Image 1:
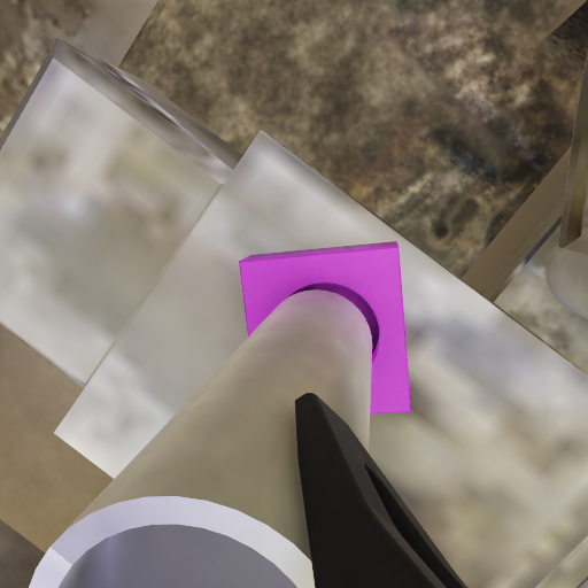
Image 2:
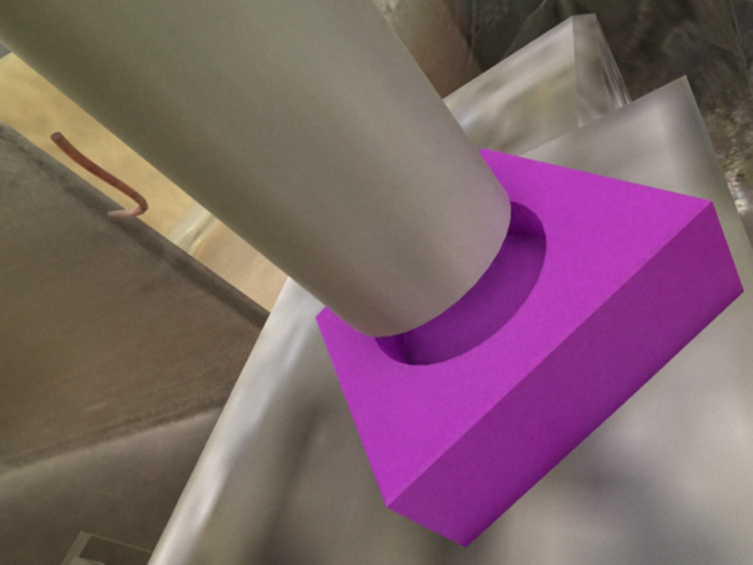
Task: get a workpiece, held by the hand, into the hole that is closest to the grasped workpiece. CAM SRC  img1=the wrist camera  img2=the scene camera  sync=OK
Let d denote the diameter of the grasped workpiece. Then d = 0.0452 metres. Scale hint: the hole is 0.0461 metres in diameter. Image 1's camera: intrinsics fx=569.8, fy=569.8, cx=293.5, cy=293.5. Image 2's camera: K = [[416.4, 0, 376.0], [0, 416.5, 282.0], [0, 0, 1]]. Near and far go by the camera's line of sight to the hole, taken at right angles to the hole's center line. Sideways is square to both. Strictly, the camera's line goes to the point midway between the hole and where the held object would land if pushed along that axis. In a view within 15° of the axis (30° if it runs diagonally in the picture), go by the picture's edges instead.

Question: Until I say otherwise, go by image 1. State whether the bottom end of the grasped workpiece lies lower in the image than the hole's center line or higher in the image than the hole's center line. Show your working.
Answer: Leading end at (317, 343), hole at (325, 335)
Gap along the axis ≈ 8.8 mm
Pushed straight in, it lands at (319, 338)
Its miss has a component of 3.0 px down in the image
Scale that way ≈ 2.27 px/mm
Offset = 3.0 / 2.27 = 1.3 mm
So: Lower

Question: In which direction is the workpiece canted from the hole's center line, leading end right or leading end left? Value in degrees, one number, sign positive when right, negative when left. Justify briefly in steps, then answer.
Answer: Leading end at (317, 343)
50 mm back along its center line: (301, 381)
If it were straight, that would be at (302, 382)
The difference has a component of 1.1 px left
At about 3.02 px/mm, that's 1.1 / 3.02 = 0.4 mm
Its tail end leans asin(0.4 / 50) = 0° that way
So: 0

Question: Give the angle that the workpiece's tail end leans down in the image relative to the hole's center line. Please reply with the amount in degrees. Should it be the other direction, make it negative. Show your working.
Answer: Leading end at (317, 343)
50 mm back along its center line: (301, 381)
If it were straight, that would be at (302, 382)
The difference has a component of 1.0 px up in the image
At about 2.92 px/mm, that's 1.0 / 2.92 = 0.3 mm
Its tail end leans asin(0.3 / 50) = 0° that way
So: 0
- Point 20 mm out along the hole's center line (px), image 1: (321, 348)
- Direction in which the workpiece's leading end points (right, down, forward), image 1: [0.14, -0.16, 0.98]
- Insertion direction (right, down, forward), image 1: [0.14, -0.17, 0.98]
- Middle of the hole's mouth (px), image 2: (448, 275)
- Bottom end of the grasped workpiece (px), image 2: (417, 251)
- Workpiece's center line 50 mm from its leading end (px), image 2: (242, 64)
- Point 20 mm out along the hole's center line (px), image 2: (394, 218)
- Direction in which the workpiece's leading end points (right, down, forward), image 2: [0.64, 0.59, 0.49]
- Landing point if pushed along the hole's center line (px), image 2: (439, 274)

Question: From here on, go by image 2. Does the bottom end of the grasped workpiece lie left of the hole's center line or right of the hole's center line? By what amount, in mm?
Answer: Left, 1.2 mm

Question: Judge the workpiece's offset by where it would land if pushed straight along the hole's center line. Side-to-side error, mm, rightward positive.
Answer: -1.2 mm

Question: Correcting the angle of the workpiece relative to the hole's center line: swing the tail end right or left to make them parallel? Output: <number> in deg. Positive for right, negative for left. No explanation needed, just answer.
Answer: 0

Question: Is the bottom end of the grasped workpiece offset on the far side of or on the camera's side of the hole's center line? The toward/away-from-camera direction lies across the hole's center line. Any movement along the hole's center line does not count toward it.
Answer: Far side
